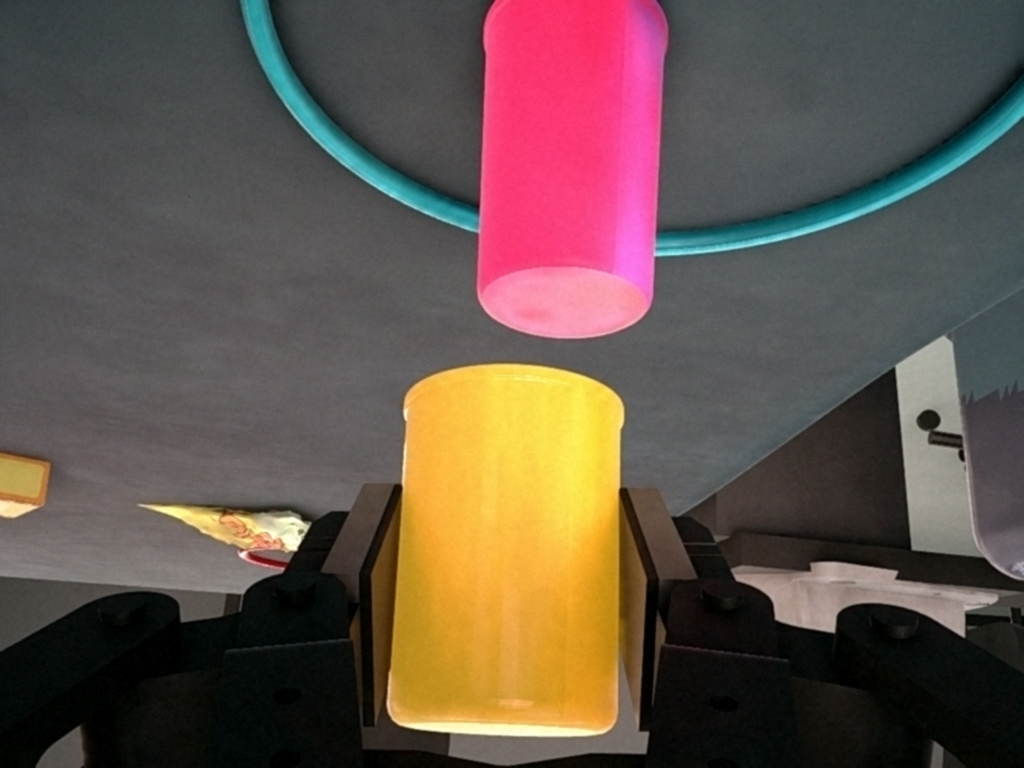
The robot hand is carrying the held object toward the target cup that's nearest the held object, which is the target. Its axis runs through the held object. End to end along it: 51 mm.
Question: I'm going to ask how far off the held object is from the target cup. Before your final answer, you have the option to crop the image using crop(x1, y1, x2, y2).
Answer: crop(300, 148, 920, 768)
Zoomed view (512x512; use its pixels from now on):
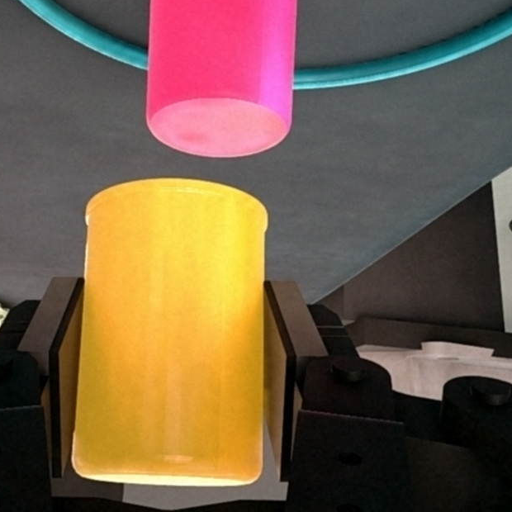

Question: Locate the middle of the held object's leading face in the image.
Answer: (176, 215)

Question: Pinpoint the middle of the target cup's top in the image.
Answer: (218, 132)

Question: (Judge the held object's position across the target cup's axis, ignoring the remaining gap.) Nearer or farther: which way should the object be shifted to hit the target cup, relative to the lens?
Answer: Nearer

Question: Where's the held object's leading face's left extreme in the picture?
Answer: (86, 212)

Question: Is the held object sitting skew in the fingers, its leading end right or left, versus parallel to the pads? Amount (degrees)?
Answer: 1.3° right

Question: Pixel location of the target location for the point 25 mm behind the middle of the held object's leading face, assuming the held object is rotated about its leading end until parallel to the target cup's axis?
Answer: (169, 336)

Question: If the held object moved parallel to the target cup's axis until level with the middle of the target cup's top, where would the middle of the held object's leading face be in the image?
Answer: (180, 157)

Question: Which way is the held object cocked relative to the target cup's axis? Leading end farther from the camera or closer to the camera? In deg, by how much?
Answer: 3.6° farther

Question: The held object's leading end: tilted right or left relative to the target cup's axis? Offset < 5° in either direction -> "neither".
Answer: neither

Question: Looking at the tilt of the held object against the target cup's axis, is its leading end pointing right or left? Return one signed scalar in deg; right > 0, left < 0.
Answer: -1.2
